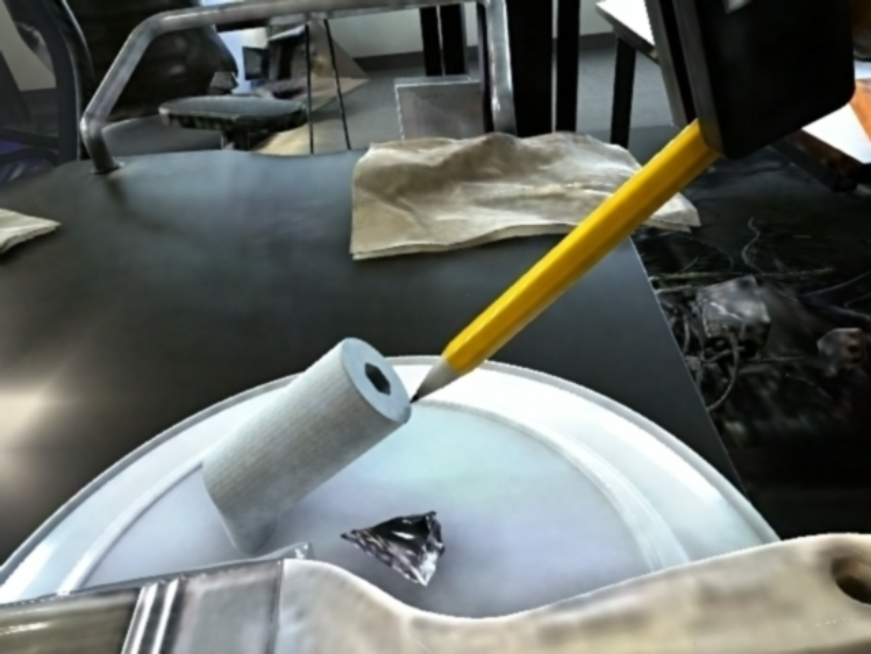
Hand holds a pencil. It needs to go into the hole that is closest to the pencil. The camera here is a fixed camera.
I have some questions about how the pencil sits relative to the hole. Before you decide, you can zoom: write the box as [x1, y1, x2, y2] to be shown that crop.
[340, 310, 510, 480]
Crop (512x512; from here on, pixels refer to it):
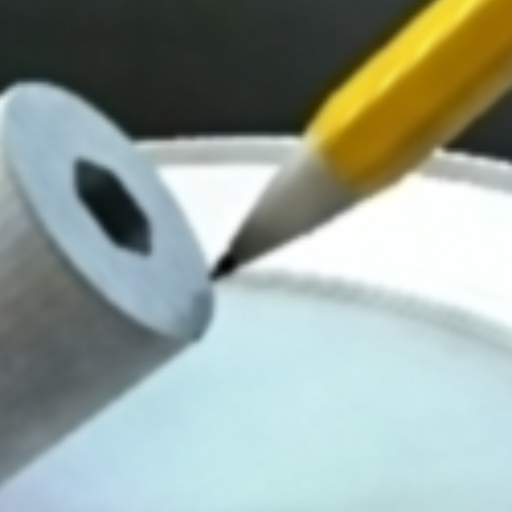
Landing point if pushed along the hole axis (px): x=204, y=283
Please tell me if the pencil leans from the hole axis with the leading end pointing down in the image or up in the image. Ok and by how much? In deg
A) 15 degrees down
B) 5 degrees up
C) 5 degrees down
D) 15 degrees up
C
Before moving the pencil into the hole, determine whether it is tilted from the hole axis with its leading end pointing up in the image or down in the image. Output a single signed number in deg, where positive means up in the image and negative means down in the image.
-5
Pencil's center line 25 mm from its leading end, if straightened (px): x=488, y=70
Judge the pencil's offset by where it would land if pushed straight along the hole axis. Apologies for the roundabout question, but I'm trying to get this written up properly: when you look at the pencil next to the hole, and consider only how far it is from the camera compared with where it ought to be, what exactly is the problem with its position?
It's too far from the camera
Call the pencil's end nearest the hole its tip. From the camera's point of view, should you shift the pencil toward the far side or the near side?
The near side
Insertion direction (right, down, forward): [-0.76, 0.59, 0.27]
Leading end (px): x=211, y=277
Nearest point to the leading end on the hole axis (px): x=120, y=201
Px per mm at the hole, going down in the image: 14.5
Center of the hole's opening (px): x=113, y=207
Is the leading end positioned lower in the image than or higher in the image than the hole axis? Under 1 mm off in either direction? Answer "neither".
Lower
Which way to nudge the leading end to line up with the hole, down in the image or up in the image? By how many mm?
Up, 8.1 mm
